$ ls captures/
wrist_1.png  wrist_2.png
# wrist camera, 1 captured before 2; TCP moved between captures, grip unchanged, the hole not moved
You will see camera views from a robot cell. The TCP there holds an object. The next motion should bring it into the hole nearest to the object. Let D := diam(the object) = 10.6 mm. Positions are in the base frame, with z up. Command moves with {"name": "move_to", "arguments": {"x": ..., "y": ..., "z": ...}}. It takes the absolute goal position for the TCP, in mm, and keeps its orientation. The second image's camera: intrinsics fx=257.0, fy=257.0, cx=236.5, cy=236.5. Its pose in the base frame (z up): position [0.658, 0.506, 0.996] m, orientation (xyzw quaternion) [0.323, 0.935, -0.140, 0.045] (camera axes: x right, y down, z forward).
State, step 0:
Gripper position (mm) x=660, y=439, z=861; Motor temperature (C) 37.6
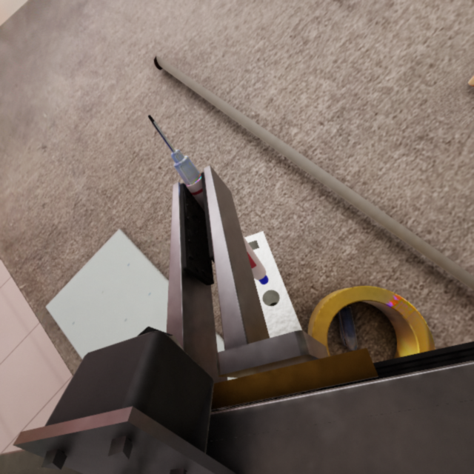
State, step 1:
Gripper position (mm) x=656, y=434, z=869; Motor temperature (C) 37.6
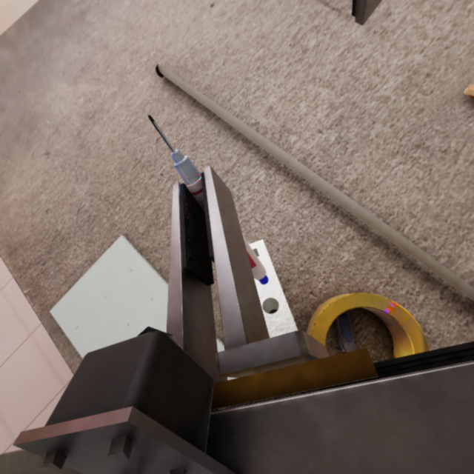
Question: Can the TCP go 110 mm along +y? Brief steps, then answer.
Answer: Now at x=656, y=434, z=869
Move by x=0, y=110, z=0
x: 656 + 0 = 656
y: 434 + 110 = 544
z: 869 + 0 = 869
=> {"name": "move_to", "arguments": {"x": 656, "y": 544, "z": 869}}
